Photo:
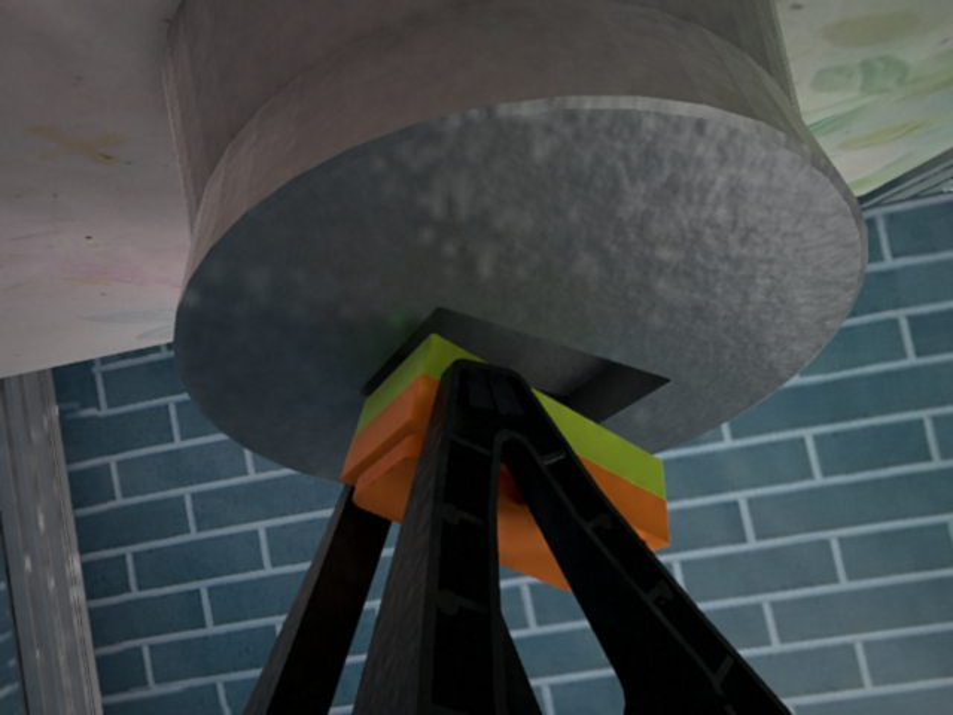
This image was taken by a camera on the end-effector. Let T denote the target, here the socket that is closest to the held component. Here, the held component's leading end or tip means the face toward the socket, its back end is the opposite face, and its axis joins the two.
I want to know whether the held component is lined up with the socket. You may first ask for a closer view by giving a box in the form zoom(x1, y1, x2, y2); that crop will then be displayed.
zoom(150, 155, 710, 715)
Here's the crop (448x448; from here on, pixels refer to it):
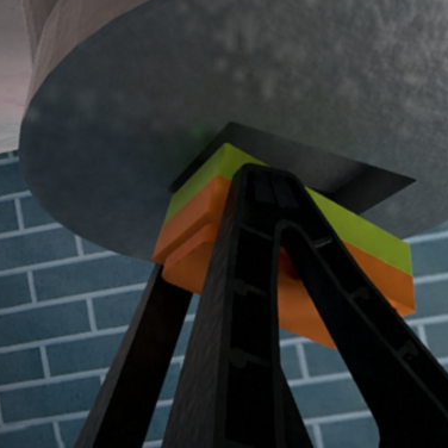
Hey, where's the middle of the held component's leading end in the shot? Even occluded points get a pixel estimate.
[291, 221]
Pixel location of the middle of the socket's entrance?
[297, 185]
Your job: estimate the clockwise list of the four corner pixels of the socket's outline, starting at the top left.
[230, 120], [418, 179], [339, 226], [164, 191]
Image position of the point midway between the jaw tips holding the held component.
[228, 201]
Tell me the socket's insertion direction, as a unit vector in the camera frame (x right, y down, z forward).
[-0.11, -0.84, 0.53]
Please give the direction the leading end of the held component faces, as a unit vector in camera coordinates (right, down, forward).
[0.13, -0.75, 0.65]
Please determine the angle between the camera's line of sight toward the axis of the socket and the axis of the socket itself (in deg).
62°
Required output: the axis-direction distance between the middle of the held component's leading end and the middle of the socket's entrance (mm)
11.2 mm
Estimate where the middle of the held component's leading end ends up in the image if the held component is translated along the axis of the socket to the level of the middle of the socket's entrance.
[286, 187]
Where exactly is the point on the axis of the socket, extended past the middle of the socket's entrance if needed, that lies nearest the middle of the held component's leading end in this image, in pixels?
[303, 219]
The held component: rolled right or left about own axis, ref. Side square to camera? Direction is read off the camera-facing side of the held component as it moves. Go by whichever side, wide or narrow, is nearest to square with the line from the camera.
Right
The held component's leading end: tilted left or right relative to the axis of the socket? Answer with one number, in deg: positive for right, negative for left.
13
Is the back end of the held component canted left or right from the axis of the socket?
Left
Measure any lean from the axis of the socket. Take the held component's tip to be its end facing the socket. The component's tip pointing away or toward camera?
away
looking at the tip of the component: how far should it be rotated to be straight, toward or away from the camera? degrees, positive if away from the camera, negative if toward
-11°
